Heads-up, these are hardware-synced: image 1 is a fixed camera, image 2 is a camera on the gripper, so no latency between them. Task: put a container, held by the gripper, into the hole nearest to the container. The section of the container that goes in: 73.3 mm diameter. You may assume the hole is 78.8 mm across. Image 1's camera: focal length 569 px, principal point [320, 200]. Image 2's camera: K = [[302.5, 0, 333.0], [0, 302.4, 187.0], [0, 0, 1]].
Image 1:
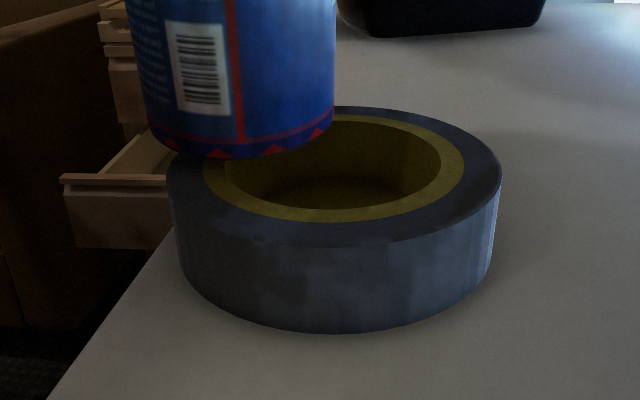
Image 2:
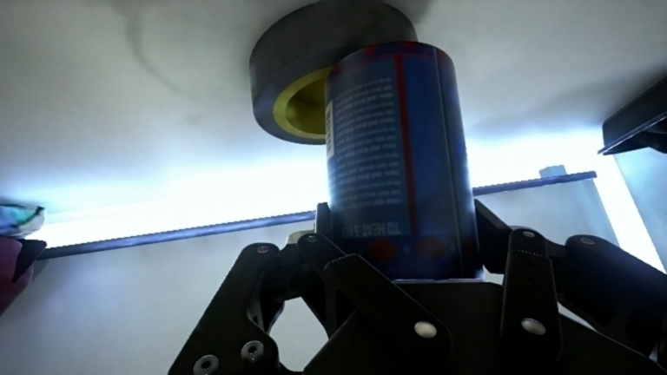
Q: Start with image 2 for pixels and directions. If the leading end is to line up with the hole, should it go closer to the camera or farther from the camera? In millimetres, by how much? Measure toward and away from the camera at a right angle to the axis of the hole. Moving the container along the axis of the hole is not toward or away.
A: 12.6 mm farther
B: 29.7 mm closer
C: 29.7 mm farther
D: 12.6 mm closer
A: C
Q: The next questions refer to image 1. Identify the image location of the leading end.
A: [242, 114]
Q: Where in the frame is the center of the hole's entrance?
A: [332, 157]
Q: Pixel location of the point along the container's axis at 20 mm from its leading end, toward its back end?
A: [238, 67]
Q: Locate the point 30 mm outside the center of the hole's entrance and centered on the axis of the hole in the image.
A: [331, 77]
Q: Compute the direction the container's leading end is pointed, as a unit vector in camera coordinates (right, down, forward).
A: [0.00, 0.81, 0.58]
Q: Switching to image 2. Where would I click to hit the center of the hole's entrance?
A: [341, 108]
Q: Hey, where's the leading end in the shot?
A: [387, 84]
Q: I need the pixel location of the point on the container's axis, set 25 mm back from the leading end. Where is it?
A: [390, 123]
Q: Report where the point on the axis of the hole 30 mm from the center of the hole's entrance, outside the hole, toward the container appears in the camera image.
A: [349, 147]
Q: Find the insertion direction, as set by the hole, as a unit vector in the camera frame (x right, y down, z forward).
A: [-0.16, -0.95, 0.27]
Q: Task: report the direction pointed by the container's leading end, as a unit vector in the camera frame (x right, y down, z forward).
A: [-0.03, -0.97, 0.24]
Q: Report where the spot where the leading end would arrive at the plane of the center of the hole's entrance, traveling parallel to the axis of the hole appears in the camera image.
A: [384, 71]
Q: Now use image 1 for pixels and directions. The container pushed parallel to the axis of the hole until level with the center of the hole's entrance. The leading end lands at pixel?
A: [244, 135]
